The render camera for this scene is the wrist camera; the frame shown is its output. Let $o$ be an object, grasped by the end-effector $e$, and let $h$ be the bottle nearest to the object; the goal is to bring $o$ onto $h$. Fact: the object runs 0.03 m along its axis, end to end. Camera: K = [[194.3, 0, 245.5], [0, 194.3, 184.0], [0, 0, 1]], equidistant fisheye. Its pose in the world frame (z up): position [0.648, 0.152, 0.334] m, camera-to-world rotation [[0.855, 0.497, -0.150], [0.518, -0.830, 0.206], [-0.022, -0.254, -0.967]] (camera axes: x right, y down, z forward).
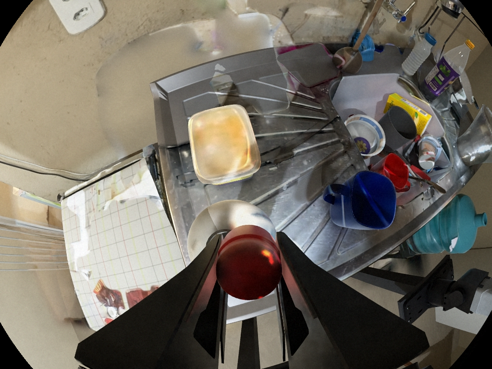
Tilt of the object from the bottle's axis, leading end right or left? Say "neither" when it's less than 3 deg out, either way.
neither

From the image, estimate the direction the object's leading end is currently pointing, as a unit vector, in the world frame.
[-0.13, 0.20, -0.97]

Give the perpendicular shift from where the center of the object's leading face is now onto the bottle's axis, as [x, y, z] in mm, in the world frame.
[-11.1, -6.6, 0.0]

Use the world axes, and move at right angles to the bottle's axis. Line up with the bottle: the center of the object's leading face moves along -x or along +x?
-x

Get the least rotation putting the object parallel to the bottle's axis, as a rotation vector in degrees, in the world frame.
[-12, -8, 0]

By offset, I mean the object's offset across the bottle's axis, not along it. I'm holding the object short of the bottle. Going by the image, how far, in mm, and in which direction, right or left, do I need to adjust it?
12.9 mm, left

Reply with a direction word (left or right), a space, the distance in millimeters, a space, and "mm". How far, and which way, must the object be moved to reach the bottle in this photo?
left 12.9 mm

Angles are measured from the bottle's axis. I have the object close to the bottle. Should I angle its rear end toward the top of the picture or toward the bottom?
Top

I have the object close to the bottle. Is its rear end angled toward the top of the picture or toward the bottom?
Bottom
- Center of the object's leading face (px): (248, 250)
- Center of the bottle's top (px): (225, 249)
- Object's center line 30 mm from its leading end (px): (249, 275)
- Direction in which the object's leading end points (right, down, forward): [0.01, 0.02, 1.00]

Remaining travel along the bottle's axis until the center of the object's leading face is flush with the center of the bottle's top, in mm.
Hard to tell from nearly end-on: roughly 3 to 15 mm. A side view would settle it.
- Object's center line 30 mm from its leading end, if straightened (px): (248, 256)
